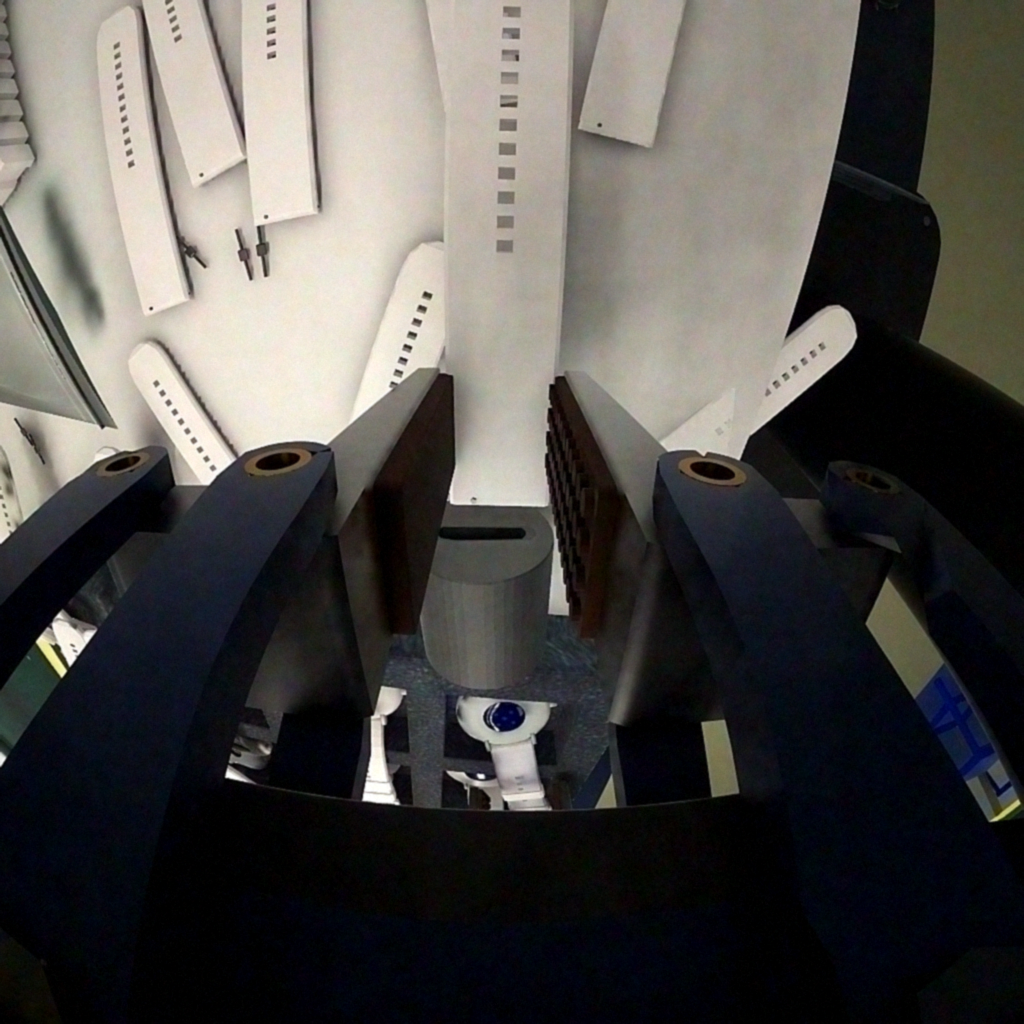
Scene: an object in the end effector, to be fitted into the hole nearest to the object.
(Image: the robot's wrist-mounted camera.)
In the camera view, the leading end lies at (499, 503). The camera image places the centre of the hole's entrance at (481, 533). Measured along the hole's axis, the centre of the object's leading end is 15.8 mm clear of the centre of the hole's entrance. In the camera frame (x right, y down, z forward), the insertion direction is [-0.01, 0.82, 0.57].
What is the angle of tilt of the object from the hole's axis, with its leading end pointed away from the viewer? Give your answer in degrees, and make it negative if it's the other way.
0
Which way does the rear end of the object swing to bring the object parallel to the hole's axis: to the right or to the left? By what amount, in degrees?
left, 1 degree
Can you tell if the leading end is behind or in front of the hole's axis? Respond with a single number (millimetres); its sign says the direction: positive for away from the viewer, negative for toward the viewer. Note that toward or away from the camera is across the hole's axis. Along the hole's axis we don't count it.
-9.9
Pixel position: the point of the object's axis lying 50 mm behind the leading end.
(504, 272)
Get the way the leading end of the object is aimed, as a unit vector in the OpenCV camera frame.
[-0.03, 0.82, 0.57]
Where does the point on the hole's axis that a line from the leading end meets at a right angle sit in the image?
(480, 480)
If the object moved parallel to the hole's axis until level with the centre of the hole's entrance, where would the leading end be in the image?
(499, 558)
